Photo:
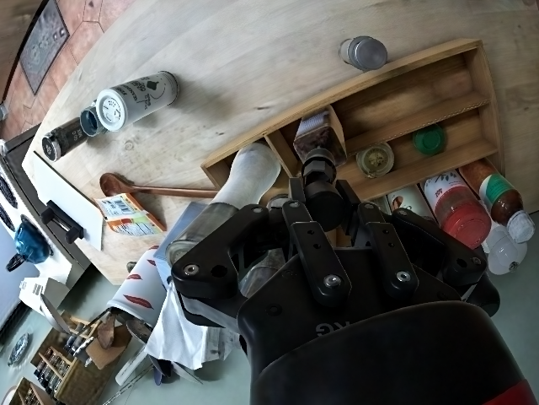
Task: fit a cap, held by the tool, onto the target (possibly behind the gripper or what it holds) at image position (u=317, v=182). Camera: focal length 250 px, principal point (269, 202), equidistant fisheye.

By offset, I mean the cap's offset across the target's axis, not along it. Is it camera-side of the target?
No.
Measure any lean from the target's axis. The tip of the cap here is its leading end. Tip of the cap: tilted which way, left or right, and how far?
12° to the left
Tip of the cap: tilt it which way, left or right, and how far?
12° to the right
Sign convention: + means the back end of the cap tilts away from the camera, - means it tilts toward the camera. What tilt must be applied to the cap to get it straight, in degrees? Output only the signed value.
+11
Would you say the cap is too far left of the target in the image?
No
